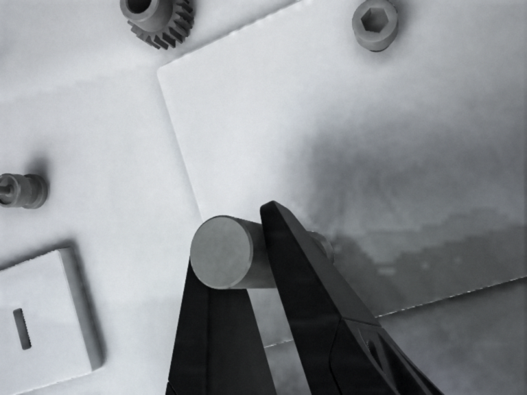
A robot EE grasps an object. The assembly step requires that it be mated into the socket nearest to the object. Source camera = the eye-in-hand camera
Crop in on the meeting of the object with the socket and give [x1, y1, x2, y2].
[190, 170, 360, 340]
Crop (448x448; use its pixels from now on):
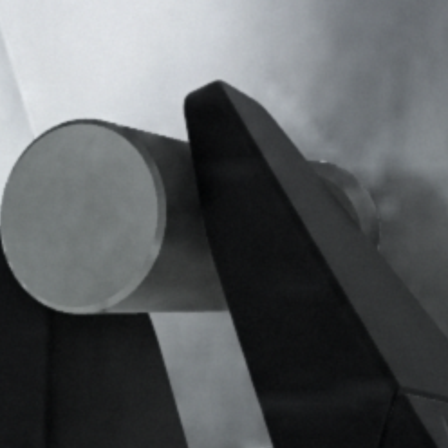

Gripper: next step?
Tilt the object's tail end 9.8° to the right and 8.2° toward the bottom of the picture, pivoting on its leading end. Shift the object 0.6 mm toward the top of the picture. Then slide it straight in.
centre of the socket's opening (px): [311, 229]
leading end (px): [298, 240]
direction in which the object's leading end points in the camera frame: [0.44, 0.16, 0.88]

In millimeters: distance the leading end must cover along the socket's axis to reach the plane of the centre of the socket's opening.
Hard to tell when looking along the axis: about 0 to 17 mm. A look from the side would help.
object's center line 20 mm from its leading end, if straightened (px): [257, 261]
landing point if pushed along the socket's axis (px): [310, 234]
